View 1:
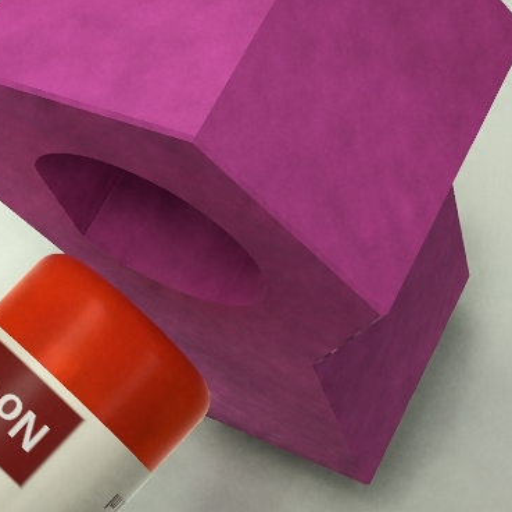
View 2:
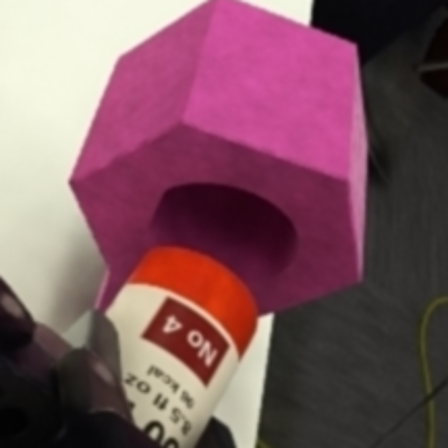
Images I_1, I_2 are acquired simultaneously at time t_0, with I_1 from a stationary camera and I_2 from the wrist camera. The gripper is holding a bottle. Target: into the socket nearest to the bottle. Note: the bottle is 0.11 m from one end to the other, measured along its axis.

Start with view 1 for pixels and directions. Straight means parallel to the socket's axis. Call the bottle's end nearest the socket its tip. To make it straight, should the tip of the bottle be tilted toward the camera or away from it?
The tip should be tilted 9° away from the camera.
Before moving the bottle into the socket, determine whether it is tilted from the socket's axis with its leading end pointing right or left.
Right
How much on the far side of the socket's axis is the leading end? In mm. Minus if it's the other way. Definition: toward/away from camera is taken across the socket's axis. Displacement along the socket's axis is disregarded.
9
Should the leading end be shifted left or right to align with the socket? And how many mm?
5 mm left
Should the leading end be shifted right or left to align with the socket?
Left
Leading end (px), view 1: [137, 320]
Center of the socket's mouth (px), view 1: [147, 232]
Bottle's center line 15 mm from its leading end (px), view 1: [66, 396]
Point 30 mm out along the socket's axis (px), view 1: [40, 417]
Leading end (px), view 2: [198, 291]
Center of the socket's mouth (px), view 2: [218, 237]
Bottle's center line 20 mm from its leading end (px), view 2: [159, 354]
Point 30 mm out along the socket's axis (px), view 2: [195, 346]
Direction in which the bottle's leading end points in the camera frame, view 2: [0.38, -0.53, 0.76]
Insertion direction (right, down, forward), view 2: [0.13, -0.63, 0.76]
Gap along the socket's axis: 9 mm
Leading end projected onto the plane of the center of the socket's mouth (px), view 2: [205, 259]
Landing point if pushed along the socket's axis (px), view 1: [168, 266]
